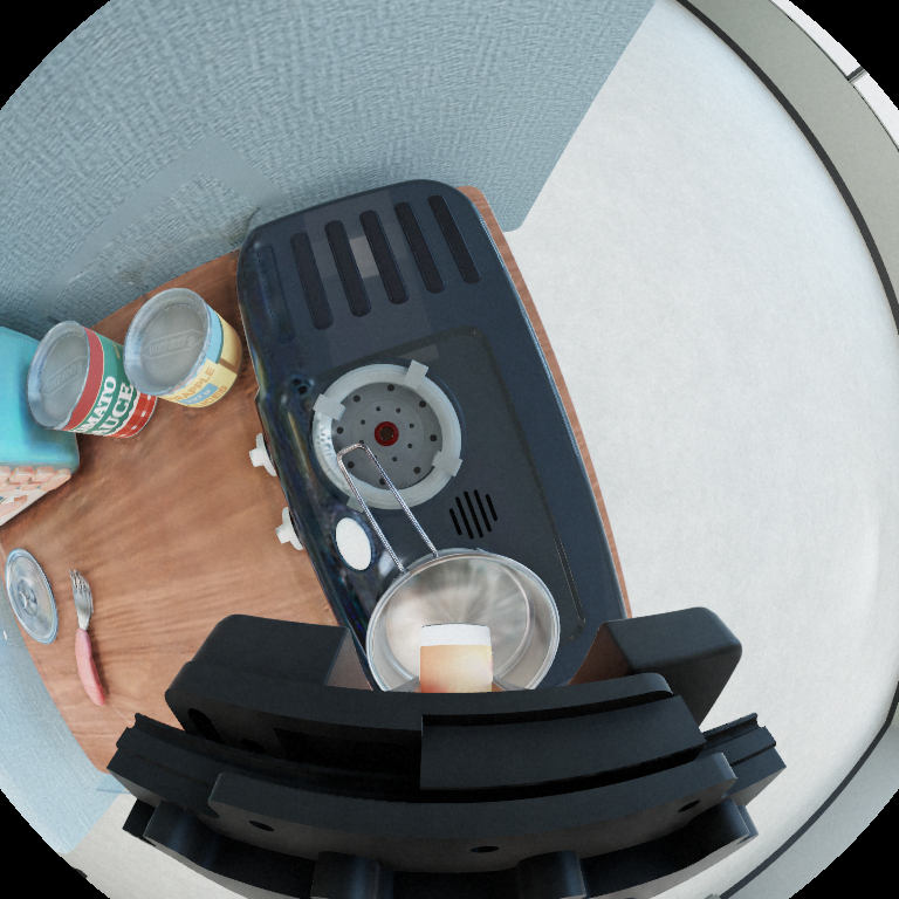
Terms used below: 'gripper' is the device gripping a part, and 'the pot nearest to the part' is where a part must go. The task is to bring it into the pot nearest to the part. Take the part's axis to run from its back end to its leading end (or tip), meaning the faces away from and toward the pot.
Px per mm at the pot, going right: 2.0

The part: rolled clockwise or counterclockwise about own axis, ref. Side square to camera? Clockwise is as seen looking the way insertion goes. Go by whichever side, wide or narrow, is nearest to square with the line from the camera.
Clockwise

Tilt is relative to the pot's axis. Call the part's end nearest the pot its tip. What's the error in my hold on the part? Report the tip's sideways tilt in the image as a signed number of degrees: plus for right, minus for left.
10.0°

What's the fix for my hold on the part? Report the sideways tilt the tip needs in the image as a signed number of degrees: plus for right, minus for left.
-10.0°
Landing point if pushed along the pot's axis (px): (446, 650)
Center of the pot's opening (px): (467, 647)
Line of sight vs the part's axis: 42.4 degrees

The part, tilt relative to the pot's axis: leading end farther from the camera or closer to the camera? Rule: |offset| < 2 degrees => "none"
Closer

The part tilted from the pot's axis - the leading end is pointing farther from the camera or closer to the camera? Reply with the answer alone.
Closer
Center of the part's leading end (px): (454, 674)
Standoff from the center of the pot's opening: 24 mm
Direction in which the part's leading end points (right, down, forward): [-0.02, -0.16, 0.99]
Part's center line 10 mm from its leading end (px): (454, 689)
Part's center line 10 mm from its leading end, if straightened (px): (457, 685)
